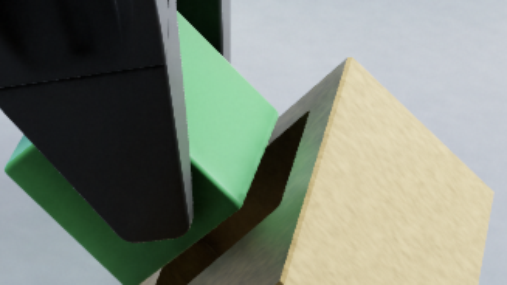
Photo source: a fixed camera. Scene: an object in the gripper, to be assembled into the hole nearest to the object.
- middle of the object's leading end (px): [211, 208]
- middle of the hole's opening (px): [227, 214]
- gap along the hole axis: 1.9 mm
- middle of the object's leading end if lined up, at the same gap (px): [218, 206]
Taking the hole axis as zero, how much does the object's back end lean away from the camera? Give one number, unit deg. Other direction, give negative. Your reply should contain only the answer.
-1
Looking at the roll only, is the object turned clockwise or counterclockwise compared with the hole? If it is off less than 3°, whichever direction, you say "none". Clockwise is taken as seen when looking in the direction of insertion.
clockwise
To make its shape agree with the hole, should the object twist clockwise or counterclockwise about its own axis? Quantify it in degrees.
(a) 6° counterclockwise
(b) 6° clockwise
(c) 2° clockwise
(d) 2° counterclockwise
a
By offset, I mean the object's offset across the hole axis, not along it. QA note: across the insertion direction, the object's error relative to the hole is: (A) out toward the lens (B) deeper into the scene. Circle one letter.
B
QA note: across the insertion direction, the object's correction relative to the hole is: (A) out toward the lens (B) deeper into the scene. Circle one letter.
A
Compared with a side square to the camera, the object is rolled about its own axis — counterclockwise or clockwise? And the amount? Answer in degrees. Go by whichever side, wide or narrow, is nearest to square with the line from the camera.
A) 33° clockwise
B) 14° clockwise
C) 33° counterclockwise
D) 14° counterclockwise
A
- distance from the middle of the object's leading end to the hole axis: 2.7 mm
